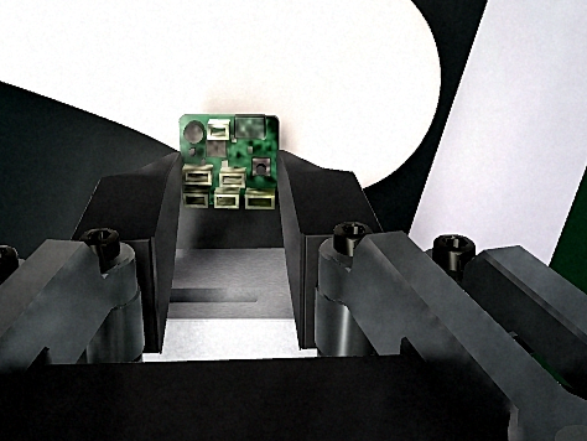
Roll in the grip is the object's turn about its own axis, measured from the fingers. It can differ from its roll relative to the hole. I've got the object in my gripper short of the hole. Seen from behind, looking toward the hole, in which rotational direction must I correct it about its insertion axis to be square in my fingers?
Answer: Counter-clockwise
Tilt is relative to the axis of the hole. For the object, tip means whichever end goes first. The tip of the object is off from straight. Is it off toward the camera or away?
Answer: away
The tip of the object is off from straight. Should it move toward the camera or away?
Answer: toward
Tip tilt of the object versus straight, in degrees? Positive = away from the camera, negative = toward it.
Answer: +12°
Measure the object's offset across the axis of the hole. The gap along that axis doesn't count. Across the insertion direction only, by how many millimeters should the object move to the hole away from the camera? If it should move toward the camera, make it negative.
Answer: -2 mm
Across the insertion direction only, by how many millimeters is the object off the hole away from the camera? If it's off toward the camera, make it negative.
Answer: +2 mm
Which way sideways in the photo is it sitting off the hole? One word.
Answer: right
